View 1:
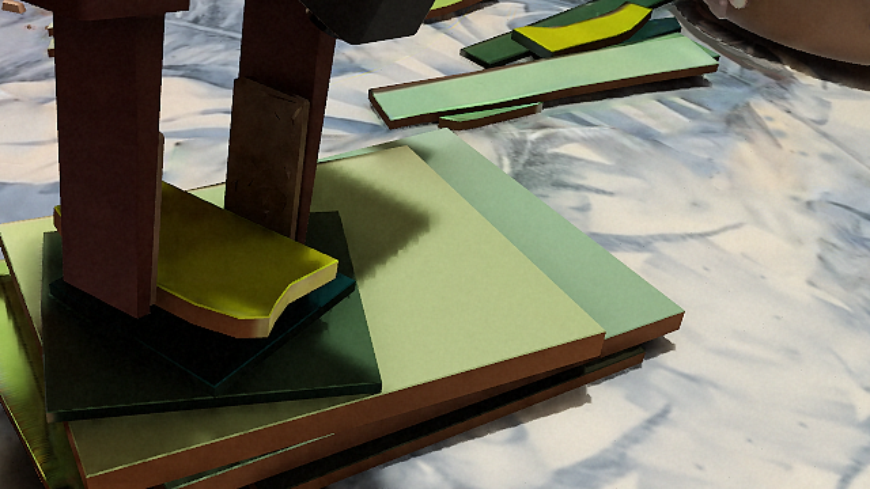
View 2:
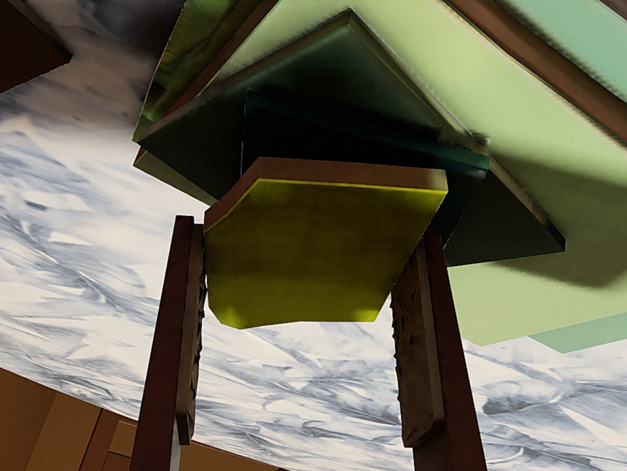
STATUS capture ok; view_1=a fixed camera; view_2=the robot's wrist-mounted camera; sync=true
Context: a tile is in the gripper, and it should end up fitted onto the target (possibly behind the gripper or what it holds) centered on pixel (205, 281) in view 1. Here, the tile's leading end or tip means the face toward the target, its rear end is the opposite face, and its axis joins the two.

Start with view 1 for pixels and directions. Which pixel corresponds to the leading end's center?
(192, 262)
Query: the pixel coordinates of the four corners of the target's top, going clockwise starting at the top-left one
(46, 283), (199, 196), (356, 280), (213, 389)
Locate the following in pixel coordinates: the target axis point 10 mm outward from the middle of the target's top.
(204, 250)
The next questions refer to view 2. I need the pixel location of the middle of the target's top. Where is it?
(349, 207)
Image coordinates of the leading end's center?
(303, 253)
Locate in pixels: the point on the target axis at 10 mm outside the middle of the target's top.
(341, 246)
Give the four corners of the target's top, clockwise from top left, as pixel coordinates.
(241, 102), (506, 171), (425, 281), (237, 232)
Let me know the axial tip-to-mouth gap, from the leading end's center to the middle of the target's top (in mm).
12.3
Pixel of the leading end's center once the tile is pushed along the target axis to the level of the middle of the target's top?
(315, 206)
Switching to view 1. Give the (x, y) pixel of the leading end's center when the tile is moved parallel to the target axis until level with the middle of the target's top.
(194, 302)
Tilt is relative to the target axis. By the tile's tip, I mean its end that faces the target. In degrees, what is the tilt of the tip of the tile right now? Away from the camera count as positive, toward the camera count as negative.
-12°
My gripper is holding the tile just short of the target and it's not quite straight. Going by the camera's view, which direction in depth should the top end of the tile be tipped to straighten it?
Toward the camera
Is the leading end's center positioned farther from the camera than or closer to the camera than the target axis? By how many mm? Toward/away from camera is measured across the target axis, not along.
7.7 mm closer
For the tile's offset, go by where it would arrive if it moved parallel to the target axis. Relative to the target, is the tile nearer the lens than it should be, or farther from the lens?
Nearer
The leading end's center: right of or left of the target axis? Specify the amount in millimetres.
3.0 mm left
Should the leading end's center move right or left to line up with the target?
right
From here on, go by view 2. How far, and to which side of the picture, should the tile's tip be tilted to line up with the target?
13° to the right
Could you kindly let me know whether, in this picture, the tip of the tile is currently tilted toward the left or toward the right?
The tip is tilted toward the left.
